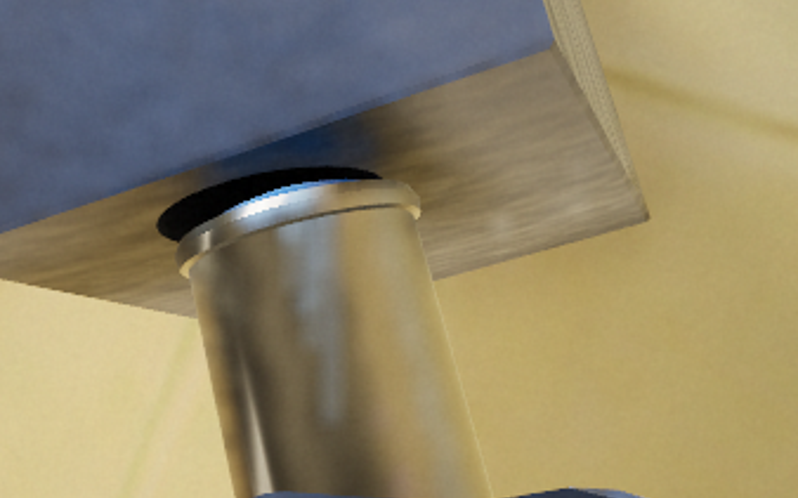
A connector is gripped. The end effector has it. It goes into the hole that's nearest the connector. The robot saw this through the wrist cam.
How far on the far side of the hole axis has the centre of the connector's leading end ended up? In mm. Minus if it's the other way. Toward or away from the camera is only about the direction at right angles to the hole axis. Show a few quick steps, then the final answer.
Leading end at [289, 193], hole at [273, 209]
Gap along the axis ≈ 1.7 mm
Pushed straight in, it lands at [286, 176]
Its miss has a component of 29.8 px towards the camera
Scale that way ≈ 3.14 px/mm
Offset = 29.8 / 3.14 = 9.5 mm
Answer: -9.5
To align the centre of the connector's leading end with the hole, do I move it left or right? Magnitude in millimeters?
1.9 mm left
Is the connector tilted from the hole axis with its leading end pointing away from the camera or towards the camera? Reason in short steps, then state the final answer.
If it were straight, the connector would be seen about 72° from end-on
It's seen about 76° from end-on
Its tail end leans 76 - 72 = 4° away from the camera, so its leading end points towards the camera
Answer: towards
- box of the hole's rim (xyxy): [156, 166, 386, 245]
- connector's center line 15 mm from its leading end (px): [328, 353]
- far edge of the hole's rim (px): [279, 239]
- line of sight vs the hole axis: 73 degrees
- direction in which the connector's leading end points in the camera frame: [-0.25, -0.92, 0.31]
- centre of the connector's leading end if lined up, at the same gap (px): [276, 225]
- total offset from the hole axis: 9.7 mm
